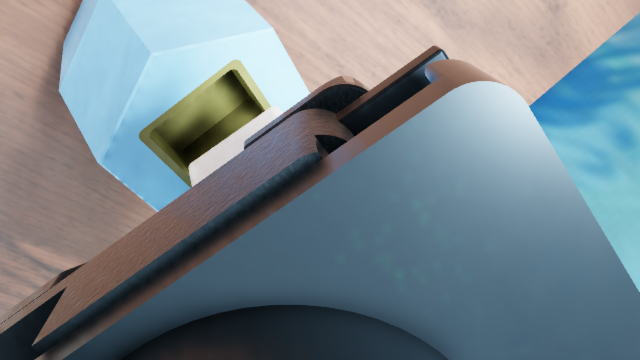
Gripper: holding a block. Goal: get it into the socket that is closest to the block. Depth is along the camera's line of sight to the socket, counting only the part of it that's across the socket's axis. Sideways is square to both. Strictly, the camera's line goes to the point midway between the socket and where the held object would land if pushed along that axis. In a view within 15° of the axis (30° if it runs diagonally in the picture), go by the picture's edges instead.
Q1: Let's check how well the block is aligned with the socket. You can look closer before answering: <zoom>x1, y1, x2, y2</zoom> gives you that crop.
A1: <zoom>30, 0, 370, 340</zoom>
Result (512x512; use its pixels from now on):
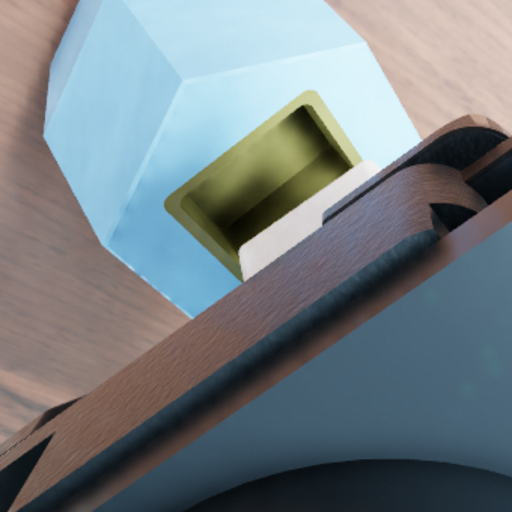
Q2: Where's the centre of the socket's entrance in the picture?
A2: (280, 196)
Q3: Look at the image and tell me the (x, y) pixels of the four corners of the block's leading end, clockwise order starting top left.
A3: (233, 248), (368, 153), (452, 253), (329, 336)
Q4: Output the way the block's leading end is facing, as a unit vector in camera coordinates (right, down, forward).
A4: [-0.27, -0.61, 0.74]
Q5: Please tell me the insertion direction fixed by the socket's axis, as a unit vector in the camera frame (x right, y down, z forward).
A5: [-0.53, -0.62, 0.58]
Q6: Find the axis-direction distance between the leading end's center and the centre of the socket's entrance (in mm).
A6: 20.1
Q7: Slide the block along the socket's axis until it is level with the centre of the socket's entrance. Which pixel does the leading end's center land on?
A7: (300, 191)
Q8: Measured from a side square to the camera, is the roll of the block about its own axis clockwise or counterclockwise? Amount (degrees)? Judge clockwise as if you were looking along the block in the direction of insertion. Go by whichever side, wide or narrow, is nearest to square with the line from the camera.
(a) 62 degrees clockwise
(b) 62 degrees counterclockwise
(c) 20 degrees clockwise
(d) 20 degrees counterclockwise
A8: d
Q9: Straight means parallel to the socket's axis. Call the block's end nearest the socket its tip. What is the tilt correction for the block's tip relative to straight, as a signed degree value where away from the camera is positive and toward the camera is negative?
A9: -13°
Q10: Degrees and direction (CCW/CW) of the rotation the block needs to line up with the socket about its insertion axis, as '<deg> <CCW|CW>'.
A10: 6 CW
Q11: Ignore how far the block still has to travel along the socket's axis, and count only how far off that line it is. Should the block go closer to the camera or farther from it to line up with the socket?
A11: Closer
